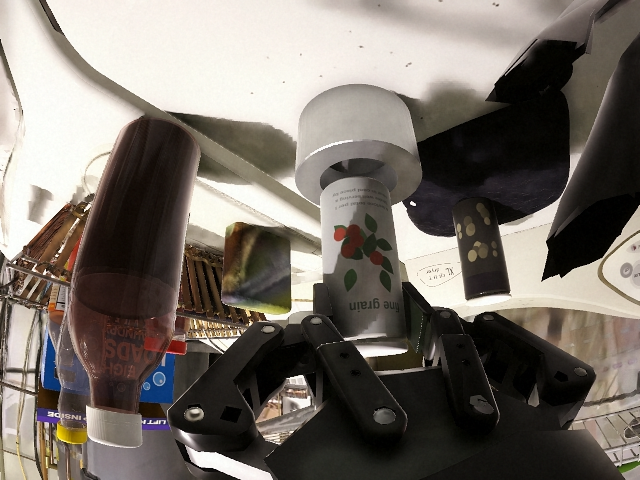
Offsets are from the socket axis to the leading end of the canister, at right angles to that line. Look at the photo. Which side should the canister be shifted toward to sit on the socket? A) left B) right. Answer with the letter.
B

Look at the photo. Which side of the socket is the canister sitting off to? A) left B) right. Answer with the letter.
A

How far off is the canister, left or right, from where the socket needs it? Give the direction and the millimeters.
3 mm left

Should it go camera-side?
Yes.

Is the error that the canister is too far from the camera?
Yes

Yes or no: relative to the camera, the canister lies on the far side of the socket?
Yes
